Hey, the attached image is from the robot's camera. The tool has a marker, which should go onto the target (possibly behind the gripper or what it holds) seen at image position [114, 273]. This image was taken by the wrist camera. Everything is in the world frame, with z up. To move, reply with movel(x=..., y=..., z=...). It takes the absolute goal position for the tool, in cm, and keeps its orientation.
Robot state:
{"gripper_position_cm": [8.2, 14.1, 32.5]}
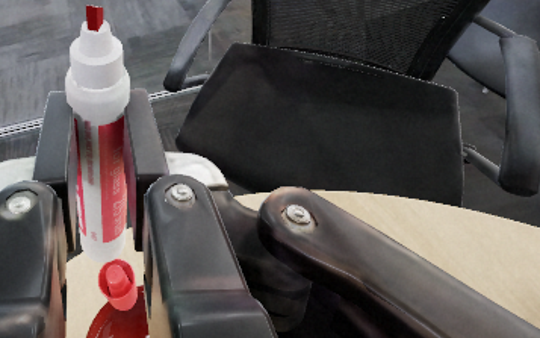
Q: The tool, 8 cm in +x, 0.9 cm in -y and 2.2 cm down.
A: movel(x=16.2, y=13.2, z=30.3)
